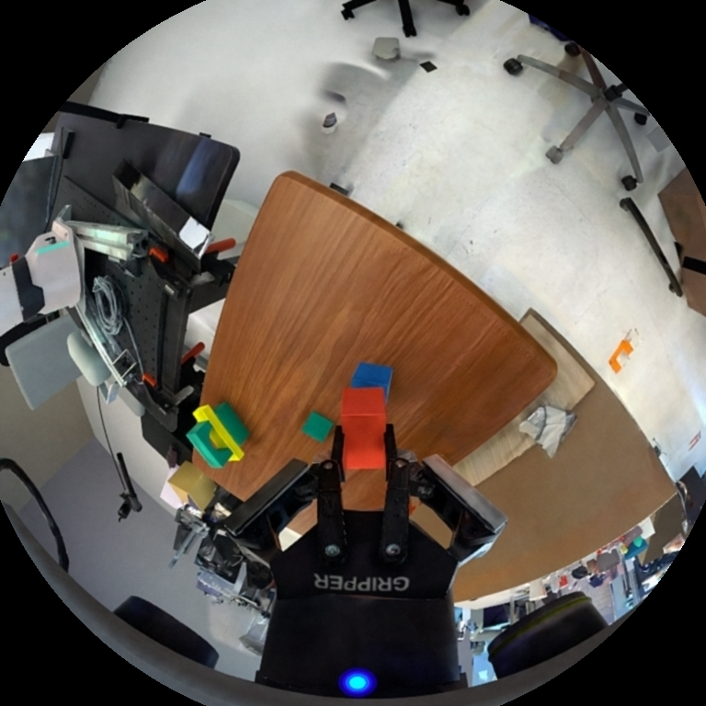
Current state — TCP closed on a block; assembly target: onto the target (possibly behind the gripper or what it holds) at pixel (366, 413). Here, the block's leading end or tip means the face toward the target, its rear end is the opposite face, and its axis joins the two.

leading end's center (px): (364, 417)
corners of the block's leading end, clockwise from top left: (343, 387), (383, 386), (382, 441), (348, 441)
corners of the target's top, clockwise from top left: (350, 379), (388, 385), (380, 441), (348, 435)
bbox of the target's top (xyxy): [348, 379, 388, 441]
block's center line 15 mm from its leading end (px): (364, 430)
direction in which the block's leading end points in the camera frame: [0.03, -0.50, 0.86]
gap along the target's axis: 7 mm
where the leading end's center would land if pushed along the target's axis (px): (366, 411)
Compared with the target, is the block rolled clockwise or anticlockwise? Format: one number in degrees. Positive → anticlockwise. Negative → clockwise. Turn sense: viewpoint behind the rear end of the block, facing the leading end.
+5
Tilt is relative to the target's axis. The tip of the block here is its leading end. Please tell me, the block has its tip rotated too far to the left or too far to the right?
Too far to the left.
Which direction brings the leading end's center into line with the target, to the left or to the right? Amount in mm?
1 mm right
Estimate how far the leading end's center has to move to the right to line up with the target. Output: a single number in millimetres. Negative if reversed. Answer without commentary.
+1
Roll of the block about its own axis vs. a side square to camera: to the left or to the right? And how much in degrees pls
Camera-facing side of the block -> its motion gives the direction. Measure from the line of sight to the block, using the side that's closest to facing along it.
1 deg left
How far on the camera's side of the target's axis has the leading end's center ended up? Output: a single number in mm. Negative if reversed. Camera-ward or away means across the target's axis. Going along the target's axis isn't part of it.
+2
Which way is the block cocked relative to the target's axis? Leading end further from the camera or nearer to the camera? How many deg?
1 deg nearer
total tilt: 13 deg
